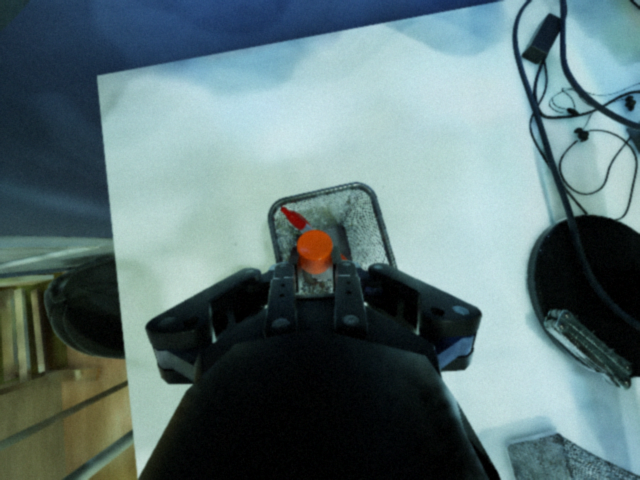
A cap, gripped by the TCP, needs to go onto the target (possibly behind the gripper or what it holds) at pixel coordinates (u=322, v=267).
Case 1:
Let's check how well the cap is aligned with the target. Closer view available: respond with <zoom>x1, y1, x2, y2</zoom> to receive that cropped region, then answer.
<zoom>250, 210, 350, 310</zoom>
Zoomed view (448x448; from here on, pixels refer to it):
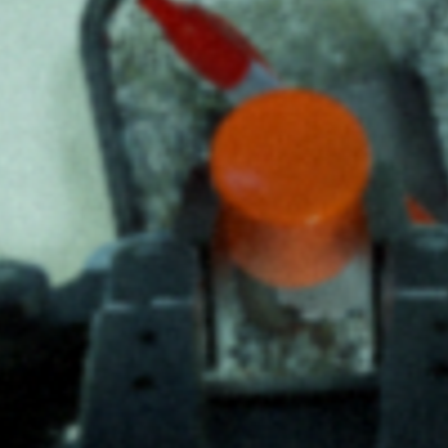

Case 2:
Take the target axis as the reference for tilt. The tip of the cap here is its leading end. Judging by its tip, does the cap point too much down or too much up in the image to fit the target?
down

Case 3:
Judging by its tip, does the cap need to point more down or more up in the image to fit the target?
up

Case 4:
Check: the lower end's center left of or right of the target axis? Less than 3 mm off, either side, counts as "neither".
left

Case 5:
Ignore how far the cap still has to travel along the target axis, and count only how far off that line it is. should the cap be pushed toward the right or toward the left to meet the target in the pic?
toward the right

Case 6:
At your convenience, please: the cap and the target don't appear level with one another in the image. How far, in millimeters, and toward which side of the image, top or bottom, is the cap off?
Toward the top, 6.8 mm

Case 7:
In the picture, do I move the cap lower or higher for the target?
Move it lower in the picture.

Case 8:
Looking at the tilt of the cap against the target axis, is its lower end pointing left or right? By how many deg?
right, 2 degrees

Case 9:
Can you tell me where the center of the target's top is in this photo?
(324, 258)

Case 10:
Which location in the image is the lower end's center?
(293, 220)

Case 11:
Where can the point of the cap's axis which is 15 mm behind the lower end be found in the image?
(291, 182)

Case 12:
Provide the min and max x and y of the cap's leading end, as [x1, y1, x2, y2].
[221, 158, 365, 288]

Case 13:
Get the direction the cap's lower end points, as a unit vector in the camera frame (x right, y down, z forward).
[0.01, 0.52, 0.85]

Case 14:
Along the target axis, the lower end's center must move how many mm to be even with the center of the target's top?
Can't tell exactly when looking along the axis: about 0 to 14 mm. A side view would settle it.

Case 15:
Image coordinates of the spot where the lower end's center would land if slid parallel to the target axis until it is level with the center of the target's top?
(293, 223)
